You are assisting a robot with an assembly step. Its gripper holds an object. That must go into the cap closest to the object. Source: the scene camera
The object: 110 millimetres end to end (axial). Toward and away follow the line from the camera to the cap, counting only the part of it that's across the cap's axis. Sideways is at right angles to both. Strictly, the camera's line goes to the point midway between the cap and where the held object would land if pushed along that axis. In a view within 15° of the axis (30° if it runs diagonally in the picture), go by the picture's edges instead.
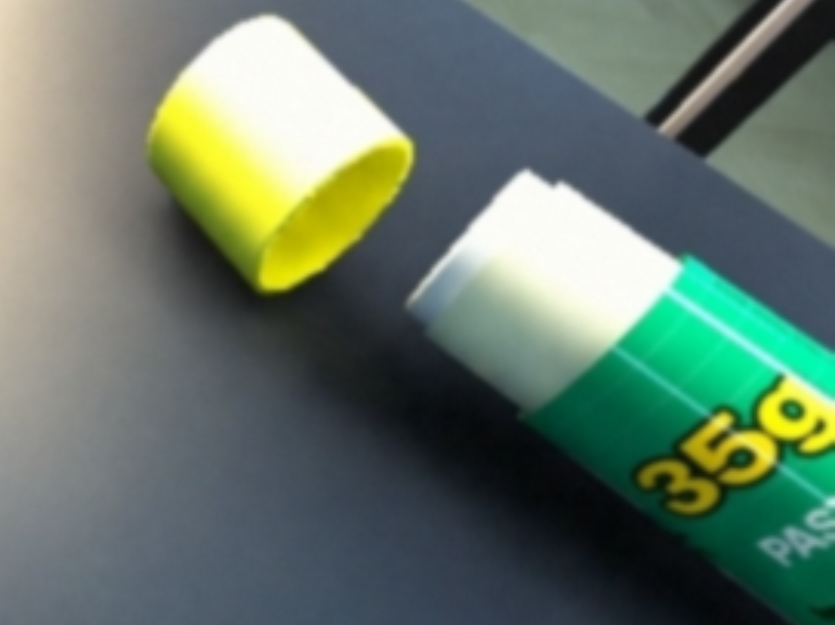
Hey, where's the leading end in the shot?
[460, 242]

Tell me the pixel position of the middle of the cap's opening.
[331, 222]

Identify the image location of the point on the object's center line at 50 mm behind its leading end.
[747, 449]

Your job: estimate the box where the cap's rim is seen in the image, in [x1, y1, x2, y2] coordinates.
[260, 145, 406, 289]

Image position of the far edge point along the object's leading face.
[458, 248]

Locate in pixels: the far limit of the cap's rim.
[353, 240]

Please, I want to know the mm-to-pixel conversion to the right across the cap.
7.1

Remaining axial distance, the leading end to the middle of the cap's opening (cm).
1.44 cm

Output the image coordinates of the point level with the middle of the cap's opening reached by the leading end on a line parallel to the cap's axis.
[398, 180]

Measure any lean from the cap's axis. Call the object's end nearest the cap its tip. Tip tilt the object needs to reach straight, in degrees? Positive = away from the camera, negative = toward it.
+11.4°

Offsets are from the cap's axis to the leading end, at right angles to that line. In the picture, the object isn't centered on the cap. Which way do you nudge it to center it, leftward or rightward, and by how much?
Leftward, 10.8 mm

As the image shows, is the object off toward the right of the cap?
Yes

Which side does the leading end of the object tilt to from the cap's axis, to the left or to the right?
Left

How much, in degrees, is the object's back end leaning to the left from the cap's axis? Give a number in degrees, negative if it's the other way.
-8.4
